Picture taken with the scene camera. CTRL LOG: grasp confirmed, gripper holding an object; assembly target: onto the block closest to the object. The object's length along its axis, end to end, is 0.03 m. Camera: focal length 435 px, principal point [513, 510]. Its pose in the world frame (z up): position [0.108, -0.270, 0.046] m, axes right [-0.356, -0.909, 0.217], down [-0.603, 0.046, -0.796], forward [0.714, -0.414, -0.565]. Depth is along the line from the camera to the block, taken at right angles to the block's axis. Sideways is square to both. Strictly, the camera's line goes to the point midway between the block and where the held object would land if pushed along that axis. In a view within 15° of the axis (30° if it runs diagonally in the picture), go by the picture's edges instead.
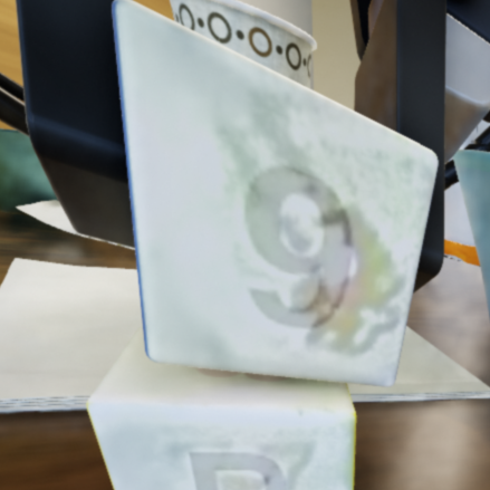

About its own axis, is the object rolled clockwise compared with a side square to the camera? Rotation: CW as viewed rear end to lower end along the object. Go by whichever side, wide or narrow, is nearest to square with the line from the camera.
No
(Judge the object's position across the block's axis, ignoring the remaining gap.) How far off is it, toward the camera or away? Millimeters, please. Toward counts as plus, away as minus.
-3.6 mm
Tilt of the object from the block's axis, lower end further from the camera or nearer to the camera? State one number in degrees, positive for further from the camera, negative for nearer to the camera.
-0.5
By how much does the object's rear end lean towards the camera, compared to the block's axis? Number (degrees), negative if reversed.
-0.5
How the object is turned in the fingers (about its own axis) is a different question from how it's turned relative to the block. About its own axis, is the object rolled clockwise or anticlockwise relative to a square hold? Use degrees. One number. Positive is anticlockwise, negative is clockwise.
3.8
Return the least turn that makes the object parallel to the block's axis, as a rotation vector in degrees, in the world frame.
[-7, -1, 0]
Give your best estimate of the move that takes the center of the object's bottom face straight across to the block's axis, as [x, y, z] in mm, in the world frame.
[-4.0, 3.8, 0.0]
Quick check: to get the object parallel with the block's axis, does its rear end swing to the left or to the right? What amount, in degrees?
Left, 7.3°
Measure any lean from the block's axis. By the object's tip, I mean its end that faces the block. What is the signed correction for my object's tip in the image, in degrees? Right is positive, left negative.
7.3°
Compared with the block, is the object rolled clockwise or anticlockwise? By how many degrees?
Anticlockwise, 10.8°
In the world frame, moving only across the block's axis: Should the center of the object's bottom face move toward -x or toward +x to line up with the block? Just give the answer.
-x
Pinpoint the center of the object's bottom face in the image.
[268, 341]
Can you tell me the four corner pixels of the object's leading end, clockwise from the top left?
[139, 290], [338, 327], [396, 391], [146, 365]
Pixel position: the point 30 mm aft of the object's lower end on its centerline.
[279, 93]
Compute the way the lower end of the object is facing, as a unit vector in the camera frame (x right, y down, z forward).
[-0.32, 0.81, 0.49]
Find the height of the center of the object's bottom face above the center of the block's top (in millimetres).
2.6 mm
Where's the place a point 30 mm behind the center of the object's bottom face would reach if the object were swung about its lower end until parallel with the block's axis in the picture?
[242, 79]
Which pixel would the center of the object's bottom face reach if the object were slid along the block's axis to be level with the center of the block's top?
[270, 357]
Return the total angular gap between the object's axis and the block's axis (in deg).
7.3°
